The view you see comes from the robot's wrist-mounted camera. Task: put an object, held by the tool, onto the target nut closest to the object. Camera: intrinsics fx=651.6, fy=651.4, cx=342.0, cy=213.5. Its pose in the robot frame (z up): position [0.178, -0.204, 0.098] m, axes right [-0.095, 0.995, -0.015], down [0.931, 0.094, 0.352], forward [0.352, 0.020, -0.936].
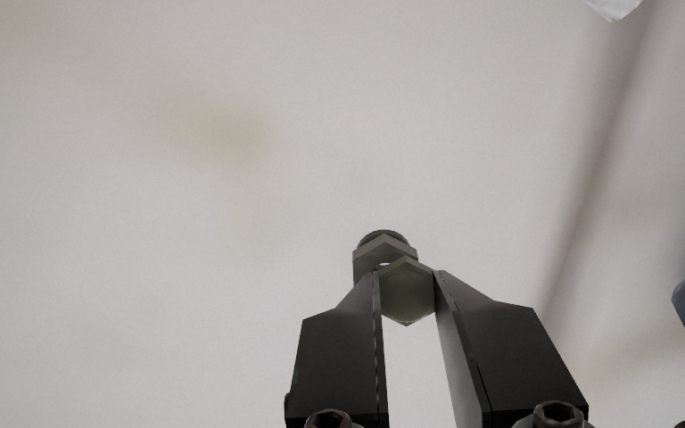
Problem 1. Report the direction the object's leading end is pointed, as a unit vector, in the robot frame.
[0.01, 0.00, -1.00]

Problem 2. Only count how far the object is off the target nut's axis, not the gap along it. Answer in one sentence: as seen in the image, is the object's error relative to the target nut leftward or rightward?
Its error is rightward.

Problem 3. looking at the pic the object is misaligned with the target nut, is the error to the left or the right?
to the right

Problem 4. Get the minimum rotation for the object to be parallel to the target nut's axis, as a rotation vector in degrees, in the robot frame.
[0, 0, 0]

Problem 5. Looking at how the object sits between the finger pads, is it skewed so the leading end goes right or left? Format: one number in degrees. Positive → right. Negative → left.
0

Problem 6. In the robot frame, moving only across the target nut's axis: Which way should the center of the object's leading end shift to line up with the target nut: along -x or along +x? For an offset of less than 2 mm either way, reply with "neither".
neither

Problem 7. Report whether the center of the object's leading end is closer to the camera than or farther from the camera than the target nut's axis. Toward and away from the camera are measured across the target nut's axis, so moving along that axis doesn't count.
farther

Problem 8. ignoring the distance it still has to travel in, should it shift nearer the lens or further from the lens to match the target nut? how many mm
nearer the lens, 1.5 mm
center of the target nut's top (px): x=386, y=278
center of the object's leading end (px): x=405, y=286
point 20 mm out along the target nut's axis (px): x=391, y=326
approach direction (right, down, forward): [0.01, -0.35, 0.94]
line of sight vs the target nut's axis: 26°
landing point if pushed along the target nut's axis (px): x=404, y=282
